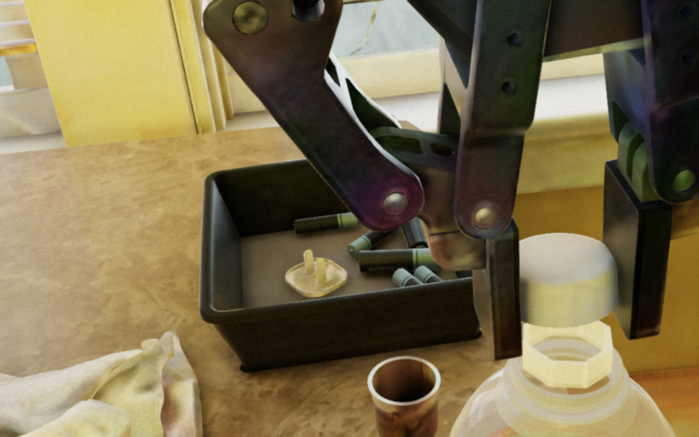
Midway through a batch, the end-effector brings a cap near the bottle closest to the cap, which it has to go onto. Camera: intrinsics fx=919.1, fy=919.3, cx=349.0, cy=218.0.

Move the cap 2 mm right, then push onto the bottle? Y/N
No. Swing the cap's tail end 3 degrees right and 5 degrees closer to the camera, pivoting on its lower end. Then make that move, and guide it straight on.

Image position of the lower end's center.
(558, 296)

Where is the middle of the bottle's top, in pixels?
(567, 336)

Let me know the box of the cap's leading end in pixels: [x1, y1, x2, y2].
[499, 268, 619, 328]

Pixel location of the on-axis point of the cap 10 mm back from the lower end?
(557, 260)

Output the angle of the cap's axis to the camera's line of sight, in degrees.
59 degrees

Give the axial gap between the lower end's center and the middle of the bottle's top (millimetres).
13 mm

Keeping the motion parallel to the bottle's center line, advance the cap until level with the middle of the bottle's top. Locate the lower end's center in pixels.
(557, 339)
